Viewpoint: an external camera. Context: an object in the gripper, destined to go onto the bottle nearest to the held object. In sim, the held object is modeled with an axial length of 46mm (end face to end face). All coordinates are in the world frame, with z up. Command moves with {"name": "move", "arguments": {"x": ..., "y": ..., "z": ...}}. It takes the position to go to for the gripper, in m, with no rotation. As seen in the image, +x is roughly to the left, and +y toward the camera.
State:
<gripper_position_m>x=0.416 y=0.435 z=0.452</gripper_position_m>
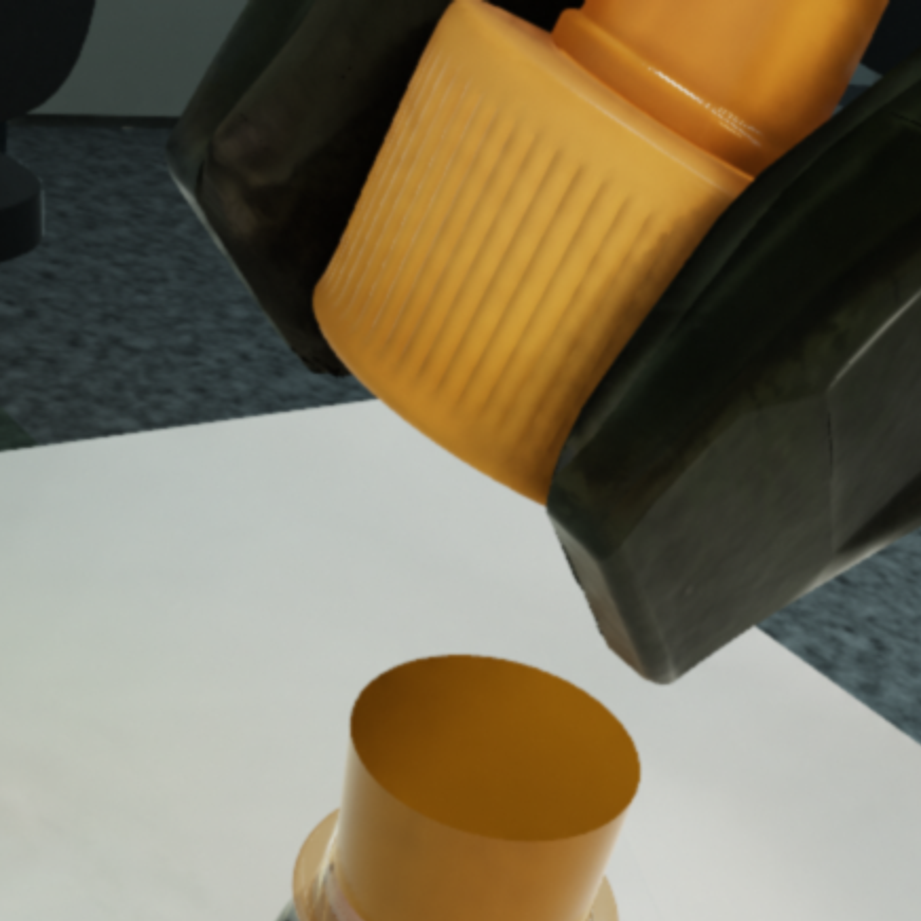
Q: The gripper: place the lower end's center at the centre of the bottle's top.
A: {"name": "move", "arguments": {"x": 0.412, "y": 0.432, "z": 0.422}}
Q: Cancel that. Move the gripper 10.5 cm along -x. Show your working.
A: Now at x=0.416 y=0.435 z=0.452
Move by x=-0.105 y=0.000 z=0.000
x: 0.416 - 0.105 = 0.311
y: 0.435 + 0.000 = 0.435
z: 0.452 + 0.000 = 0.452
Answer: {"name": "move", "arguments": {"x": 0.311, "y": 0.435, "z": 0.452}}
